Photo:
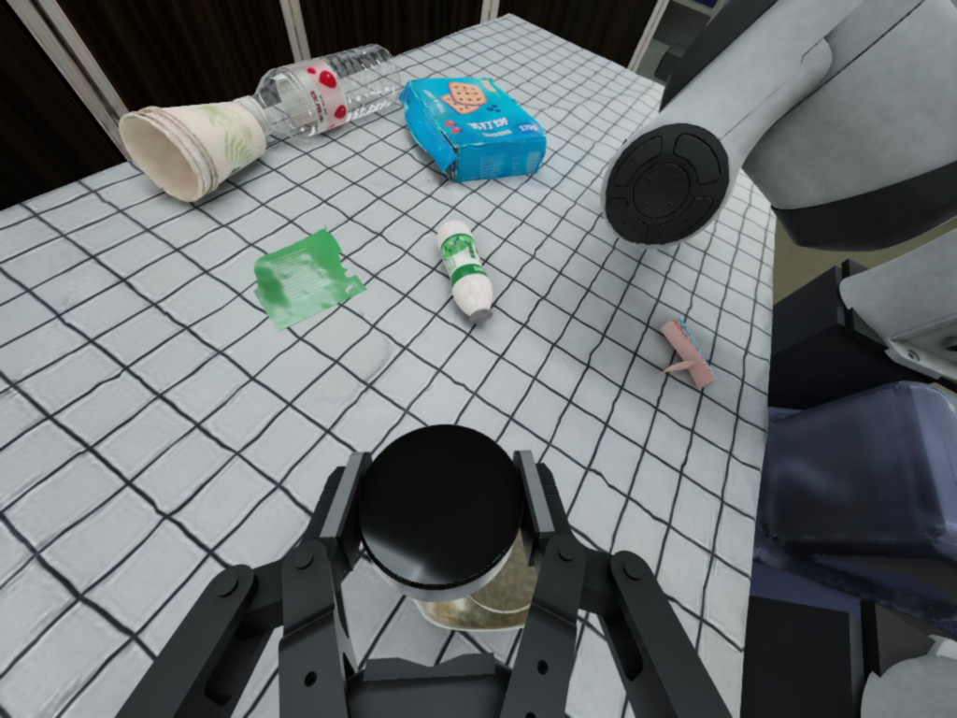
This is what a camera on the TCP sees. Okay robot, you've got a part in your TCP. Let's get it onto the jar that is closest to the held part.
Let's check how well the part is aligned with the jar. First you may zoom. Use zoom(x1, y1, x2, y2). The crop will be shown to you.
zoom(190, 328, 580, 718)
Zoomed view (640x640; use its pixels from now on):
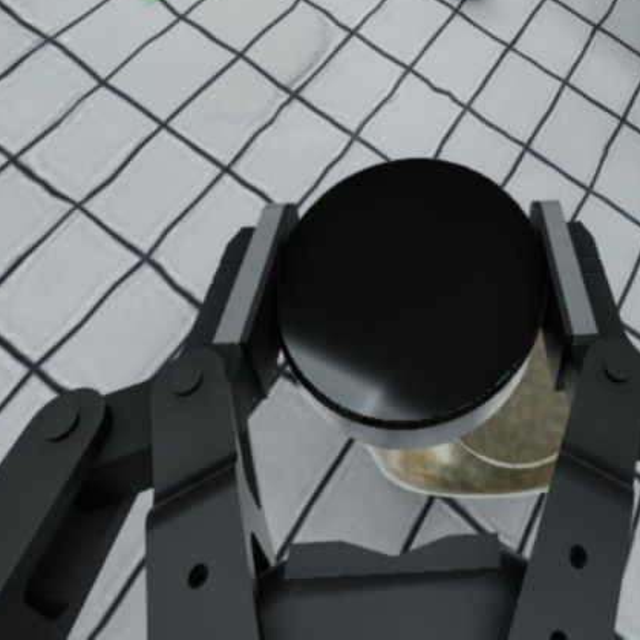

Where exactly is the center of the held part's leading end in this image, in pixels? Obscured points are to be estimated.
(414, 298)

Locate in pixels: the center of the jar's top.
(517, 353)

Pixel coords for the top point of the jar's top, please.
(514, 255)

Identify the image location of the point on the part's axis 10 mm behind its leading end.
(414, 281)

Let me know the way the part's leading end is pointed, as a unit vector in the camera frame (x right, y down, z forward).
[-0.05, 0.74, 0.67]

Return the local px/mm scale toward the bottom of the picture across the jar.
4.0

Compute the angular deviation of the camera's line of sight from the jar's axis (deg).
14.2

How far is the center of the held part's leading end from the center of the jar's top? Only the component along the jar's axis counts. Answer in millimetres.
Hard to tell from nearly end-on: roughly 7 to 26 mm. A look from the side would help.

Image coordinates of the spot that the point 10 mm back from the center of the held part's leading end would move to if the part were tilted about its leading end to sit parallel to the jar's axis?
(418, 295)

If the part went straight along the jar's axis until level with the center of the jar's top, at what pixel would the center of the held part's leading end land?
(409, 303)

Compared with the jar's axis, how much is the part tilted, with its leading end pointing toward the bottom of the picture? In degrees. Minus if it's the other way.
19.0

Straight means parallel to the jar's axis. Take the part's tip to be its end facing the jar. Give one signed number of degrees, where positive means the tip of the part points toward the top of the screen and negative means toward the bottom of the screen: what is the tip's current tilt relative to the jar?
-19.0

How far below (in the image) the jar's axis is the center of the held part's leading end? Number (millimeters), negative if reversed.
-12.5

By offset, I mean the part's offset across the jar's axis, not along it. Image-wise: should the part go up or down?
Down

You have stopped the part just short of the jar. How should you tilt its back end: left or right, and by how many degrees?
Right, 6.4°

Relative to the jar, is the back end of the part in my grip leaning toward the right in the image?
No

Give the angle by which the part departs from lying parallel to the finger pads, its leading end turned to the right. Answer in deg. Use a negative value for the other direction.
-0.9

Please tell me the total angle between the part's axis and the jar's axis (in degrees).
20.1
